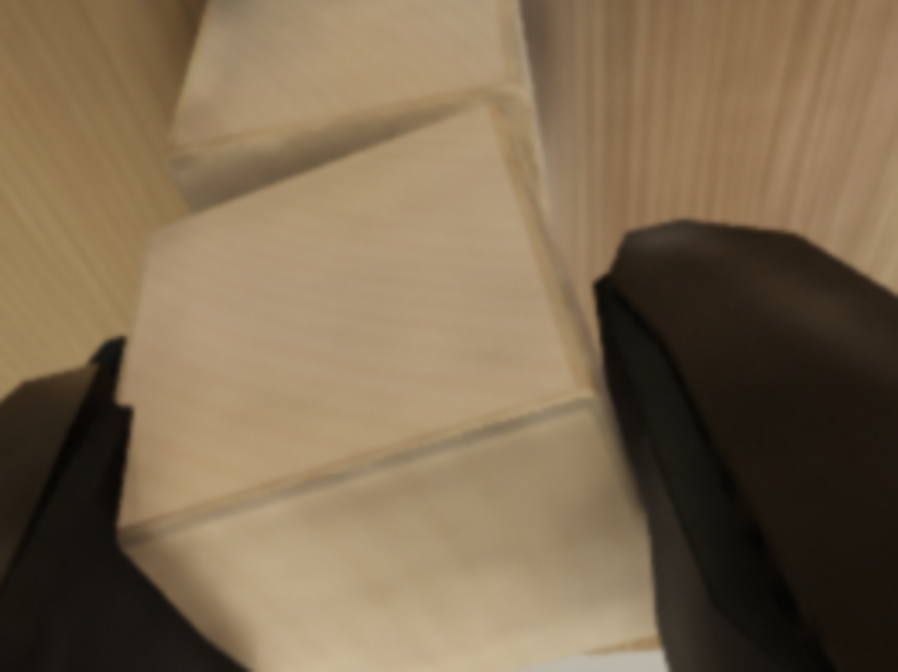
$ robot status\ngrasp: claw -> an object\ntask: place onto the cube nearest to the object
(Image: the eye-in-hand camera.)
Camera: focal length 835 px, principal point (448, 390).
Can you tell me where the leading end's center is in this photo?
(393, 298)
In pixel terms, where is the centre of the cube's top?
(384, 257)
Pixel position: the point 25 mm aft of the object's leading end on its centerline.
(413, 533)
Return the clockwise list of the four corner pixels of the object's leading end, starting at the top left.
(142, 232), (505, 86), (597, 352), (315, 446)
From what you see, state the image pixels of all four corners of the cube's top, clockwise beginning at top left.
(152, 161), (530, 84), (569, 333), (283, 378)
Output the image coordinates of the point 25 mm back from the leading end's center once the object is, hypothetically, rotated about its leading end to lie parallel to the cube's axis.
(385, 552)
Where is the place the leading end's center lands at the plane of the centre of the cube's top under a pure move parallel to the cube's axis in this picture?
(394, 256)
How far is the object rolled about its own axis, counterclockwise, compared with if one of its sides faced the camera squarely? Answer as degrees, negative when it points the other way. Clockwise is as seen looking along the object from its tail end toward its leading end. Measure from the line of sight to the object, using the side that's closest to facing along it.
20
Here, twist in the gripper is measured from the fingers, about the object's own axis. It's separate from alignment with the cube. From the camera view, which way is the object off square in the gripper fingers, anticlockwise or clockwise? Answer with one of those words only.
anticlockwise
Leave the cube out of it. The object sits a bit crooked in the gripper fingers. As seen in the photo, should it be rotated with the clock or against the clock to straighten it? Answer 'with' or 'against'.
with
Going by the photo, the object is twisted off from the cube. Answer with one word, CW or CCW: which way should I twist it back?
CW
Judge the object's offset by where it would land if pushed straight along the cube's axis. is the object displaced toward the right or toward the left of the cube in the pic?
toward the right
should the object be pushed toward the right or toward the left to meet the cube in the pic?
toward the left
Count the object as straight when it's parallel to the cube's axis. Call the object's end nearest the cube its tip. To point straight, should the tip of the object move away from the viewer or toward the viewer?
toward
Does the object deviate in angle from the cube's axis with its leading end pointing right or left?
left
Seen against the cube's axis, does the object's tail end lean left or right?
right
